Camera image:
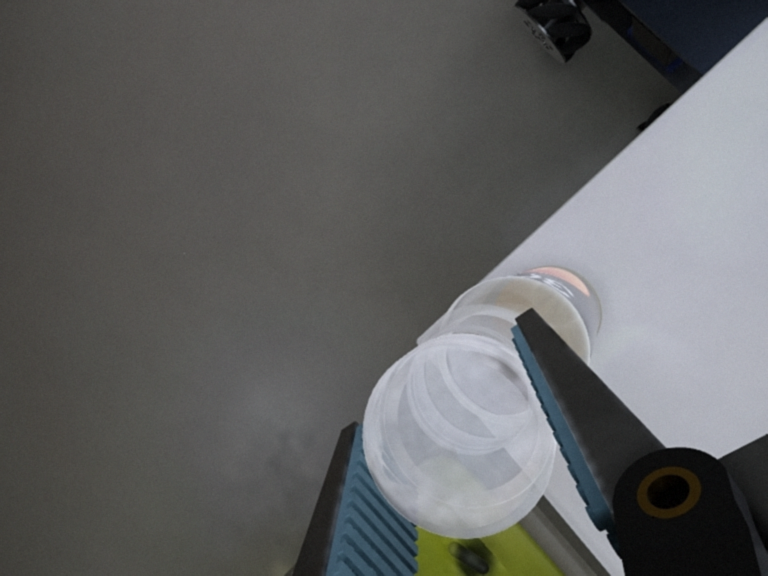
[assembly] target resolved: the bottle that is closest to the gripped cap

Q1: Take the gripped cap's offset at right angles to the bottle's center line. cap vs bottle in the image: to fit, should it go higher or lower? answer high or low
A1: high
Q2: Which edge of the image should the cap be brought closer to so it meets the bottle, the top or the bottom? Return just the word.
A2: top
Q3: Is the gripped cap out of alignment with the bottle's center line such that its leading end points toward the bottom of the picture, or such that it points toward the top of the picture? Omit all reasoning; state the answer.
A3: down
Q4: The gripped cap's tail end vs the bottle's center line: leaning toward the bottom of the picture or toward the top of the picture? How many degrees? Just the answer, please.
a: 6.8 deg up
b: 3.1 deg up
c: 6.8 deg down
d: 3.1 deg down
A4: a
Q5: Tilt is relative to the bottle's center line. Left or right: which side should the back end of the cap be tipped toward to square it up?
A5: Left
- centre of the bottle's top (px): [467, 390]
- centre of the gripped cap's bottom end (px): [465, 420]
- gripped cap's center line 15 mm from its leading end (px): [455, 435]
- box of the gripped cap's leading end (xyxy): [382, 333, 556, 509]
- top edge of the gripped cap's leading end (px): [467, 333]
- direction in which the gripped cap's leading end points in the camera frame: [0.29, 0.04, 0.96]
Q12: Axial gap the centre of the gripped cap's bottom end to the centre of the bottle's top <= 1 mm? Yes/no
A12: no
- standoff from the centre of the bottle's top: 10 mm
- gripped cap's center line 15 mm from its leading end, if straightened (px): [445, 442]
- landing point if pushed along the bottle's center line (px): [475, 408]
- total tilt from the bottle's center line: 10.8 deg
